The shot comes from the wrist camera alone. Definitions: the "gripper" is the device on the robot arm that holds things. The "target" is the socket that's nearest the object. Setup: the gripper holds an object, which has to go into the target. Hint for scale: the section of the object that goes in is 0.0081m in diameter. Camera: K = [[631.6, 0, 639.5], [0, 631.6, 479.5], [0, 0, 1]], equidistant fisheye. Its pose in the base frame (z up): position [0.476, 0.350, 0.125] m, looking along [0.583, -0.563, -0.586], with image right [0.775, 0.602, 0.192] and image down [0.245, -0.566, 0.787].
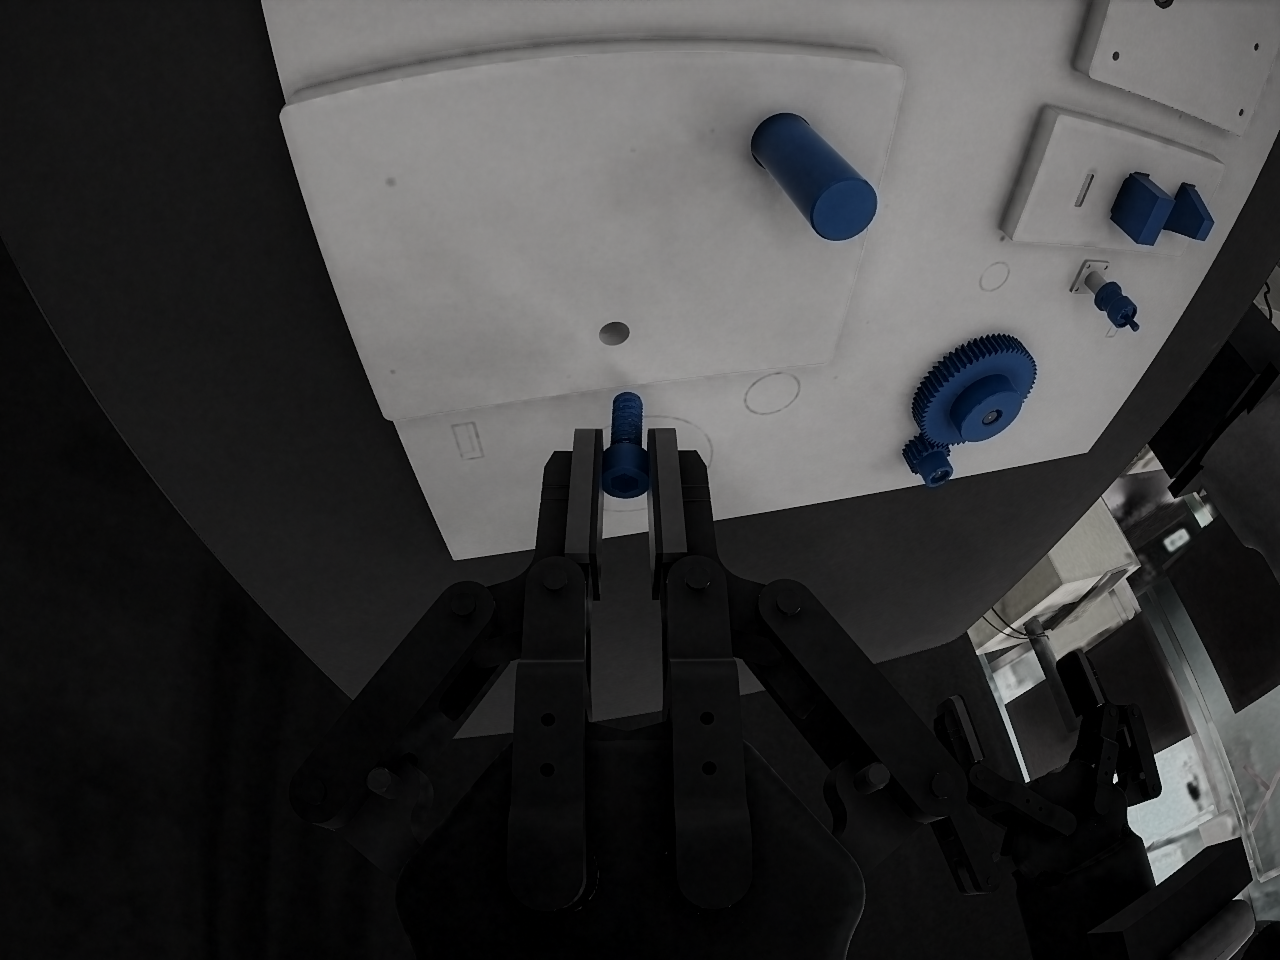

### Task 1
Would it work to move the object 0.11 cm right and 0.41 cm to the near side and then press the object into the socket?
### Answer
Not yet. Swing the object's back end 11° right and 4° to the far side, pivoting on its leading end. Then make that move, and push it straight in.
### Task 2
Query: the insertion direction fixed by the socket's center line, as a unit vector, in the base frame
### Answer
[0.00, 0.00, -1.00]
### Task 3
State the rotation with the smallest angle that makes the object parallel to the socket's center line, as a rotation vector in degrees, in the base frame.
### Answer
[-6, 10, 0]
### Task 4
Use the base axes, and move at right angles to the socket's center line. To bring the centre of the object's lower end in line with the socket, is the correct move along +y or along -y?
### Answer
+y
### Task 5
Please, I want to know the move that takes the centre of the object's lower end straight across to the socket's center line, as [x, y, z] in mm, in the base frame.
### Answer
[-2.3, 3.6, 0.0]
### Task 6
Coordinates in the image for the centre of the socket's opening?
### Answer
(614, 334)
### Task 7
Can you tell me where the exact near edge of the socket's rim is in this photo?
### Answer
(611, 322)
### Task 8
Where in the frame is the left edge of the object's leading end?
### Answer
(613, 404)
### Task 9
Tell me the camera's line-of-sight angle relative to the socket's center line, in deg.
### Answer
41
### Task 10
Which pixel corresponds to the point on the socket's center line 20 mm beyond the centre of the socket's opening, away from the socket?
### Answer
(626, 380)
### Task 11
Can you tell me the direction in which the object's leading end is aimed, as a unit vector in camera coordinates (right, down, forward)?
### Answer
[0.01, -0.78, 0.62]
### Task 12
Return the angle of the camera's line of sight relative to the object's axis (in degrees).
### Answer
45
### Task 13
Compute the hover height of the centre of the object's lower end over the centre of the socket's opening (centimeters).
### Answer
2.44
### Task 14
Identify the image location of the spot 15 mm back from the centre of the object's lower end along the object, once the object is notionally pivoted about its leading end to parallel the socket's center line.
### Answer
(638, 443)
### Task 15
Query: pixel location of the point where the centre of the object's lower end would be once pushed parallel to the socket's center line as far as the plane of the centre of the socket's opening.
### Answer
(613, 345)
